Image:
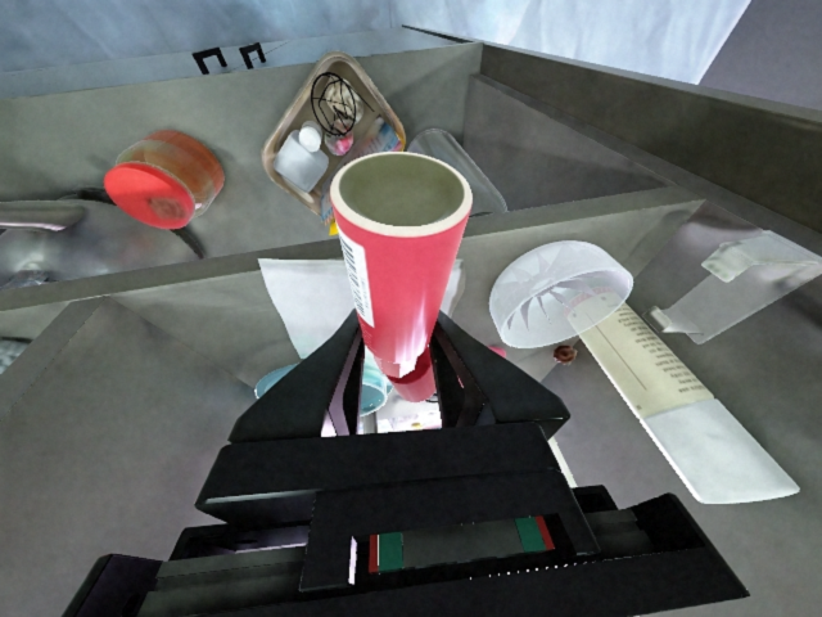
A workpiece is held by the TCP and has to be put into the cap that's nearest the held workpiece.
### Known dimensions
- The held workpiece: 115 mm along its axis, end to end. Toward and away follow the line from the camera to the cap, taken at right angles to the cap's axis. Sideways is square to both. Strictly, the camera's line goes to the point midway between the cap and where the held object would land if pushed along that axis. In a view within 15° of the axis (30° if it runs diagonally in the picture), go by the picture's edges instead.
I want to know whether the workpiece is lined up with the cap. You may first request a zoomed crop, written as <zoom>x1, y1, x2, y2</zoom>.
<zoom>290, 240, 480, 430</zoom>
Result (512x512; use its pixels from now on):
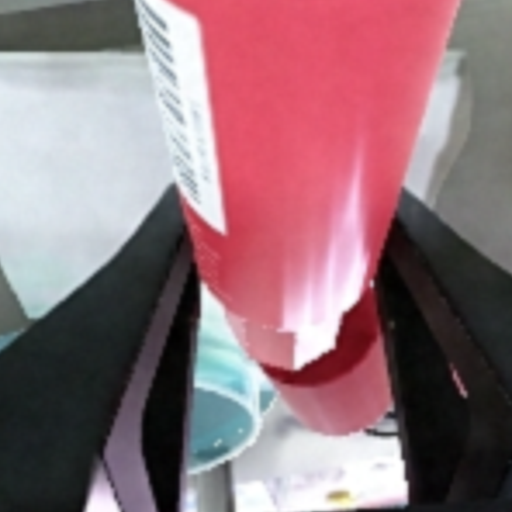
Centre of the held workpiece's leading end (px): [285, 312]
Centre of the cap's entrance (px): [313, 320]
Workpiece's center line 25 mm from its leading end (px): [286, 268]
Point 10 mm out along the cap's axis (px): [303, 300]
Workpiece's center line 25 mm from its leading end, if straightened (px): [255, 256]
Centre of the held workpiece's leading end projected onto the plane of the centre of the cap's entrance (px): [291, 322]

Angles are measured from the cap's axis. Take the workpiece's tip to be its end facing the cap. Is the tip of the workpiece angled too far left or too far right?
Too far left

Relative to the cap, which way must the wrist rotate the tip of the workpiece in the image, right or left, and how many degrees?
Right, 11 degrees

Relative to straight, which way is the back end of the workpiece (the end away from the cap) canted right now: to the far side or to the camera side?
Camera side

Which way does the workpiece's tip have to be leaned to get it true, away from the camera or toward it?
Toward

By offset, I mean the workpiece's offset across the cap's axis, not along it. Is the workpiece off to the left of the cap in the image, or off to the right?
It's off to the left.
